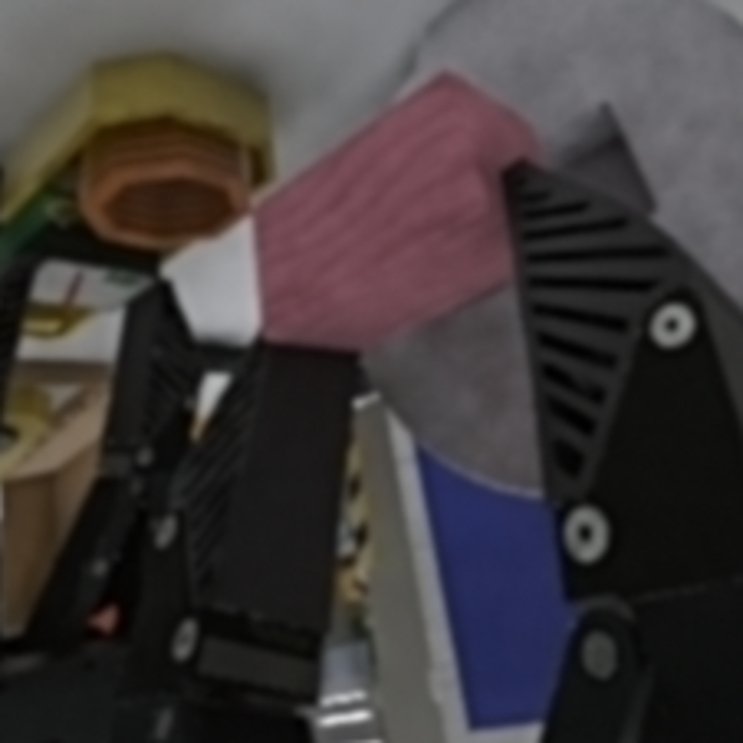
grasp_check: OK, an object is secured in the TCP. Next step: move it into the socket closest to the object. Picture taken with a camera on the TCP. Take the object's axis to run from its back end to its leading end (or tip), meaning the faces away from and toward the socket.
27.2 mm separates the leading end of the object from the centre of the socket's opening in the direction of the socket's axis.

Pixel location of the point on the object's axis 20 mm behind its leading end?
[392, 222]

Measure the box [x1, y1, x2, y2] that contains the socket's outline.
[424, 97, 659, 313]

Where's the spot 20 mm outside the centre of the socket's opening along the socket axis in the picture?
[486, 189]

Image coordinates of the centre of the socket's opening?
[526, 208]

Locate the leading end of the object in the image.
[445, 240]

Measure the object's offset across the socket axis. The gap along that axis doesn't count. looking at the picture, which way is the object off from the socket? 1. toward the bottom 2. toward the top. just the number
1

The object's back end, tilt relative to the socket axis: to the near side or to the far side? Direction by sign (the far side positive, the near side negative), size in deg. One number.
0

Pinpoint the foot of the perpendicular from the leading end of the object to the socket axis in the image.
[470, 181]

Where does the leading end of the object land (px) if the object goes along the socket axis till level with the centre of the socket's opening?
[504, 261]

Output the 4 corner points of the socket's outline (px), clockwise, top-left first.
[424, 207], [606, 97], [659, 210], [450, 313]

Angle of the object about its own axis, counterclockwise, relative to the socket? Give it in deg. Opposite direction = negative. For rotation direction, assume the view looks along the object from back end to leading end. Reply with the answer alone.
0

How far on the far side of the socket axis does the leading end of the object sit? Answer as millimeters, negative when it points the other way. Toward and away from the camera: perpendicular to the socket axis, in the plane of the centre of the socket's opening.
0

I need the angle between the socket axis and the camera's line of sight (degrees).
34
